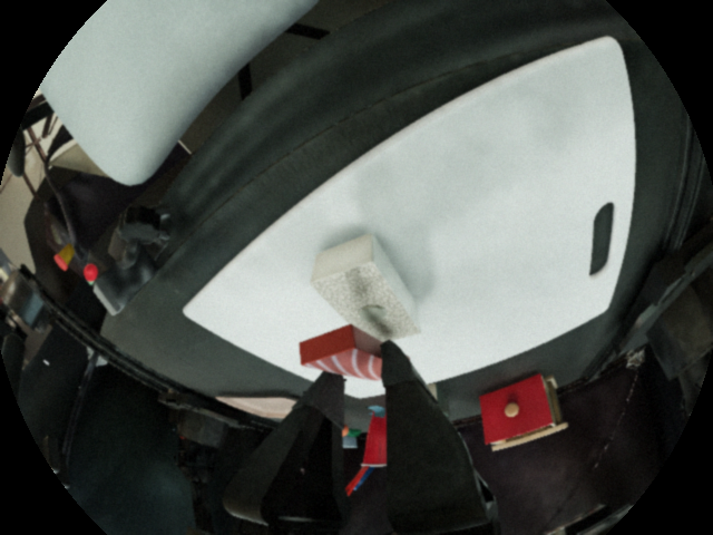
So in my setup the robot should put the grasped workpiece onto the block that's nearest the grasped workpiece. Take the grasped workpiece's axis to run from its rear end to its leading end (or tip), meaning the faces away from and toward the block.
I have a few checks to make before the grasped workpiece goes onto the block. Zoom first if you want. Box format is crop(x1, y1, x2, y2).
crop(270, 270, 430, 430)
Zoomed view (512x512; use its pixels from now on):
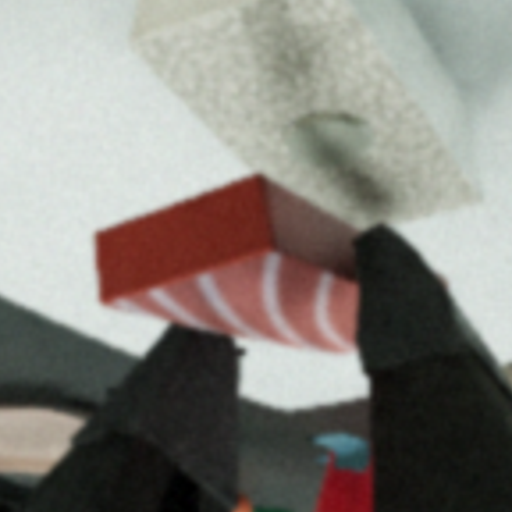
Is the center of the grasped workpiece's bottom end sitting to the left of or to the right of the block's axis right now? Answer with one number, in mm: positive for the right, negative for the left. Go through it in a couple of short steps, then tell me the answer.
Leading end at [306, 262], block at [328, 145]
Gap along the axis ≈ 21.5 mm
Pushed straight on, it lands at [306, 148]
Its miss has a component of 21.6 px to the left
Scale that way ≈ 5.88 px/mm
Offset = 21.6 / 5.88 = 3.7 mm
Final answer: -3.7
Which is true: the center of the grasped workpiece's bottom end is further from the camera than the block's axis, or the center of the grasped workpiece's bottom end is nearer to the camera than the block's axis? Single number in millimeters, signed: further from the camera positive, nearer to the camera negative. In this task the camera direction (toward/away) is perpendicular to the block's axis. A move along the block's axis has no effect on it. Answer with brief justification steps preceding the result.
Leading end at [306, 262], block at [328, 145]
Gap along the axis ≈ 21.5 mm
Pushed straight on, it lands at [306, 148]
Its miss has a component of 3.0 px further from the camera
Scale that way ≈ 3.23 px/mm
Offset = 3.0 / 3.23 = 0.9 mm
Final answer: +0.9
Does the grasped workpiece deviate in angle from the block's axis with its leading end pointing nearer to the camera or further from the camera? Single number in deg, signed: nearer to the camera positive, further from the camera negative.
+9
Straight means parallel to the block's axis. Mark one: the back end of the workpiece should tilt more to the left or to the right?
left
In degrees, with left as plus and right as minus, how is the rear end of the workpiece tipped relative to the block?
-12°
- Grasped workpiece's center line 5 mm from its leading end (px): [312, 292]
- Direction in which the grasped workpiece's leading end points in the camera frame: [-0.18, -0.79, 0.58]
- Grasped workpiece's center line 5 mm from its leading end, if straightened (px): [306, 291]
